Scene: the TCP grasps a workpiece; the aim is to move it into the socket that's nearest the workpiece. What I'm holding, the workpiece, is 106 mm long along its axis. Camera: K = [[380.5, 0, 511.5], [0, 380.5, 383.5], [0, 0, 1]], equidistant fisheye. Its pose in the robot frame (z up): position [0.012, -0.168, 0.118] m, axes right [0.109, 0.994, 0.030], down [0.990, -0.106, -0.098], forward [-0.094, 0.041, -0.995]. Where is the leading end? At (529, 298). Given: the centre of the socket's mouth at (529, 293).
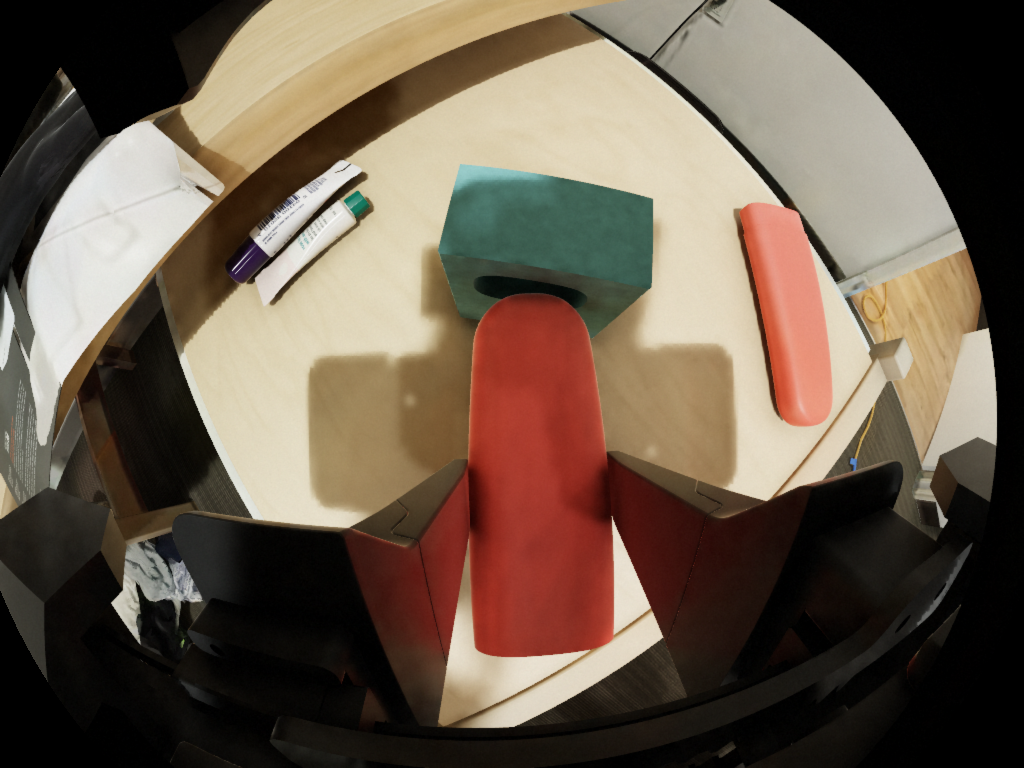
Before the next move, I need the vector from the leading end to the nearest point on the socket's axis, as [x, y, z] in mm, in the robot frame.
[0.0, 0.1, -2.2]
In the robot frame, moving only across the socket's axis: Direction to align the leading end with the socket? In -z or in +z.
-z
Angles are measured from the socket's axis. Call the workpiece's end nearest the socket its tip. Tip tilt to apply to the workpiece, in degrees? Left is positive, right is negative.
-11°
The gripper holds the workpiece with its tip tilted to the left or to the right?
The tip is tilted to the left.
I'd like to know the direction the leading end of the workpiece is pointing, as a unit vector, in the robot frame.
[-1.00, 0.07, -0.07]
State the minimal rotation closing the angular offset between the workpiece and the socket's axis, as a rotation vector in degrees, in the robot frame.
[1, 4, -11]
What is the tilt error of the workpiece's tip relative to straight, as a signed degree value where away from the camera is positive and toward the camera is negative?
+4°
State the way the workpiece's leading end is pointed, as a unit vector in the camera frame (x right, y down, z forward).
[-0.04, -0.98, 0.17]
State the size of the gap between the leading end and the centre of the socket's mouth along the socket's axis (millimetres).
2.6
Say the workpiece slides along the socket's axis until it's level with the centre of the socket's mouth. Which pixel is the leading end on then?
(530, 290)
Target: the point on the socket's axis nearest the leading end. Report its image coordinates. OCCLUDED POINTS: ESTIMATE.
(528, 300)
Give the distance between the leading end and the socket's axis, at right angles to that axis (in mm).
2.2
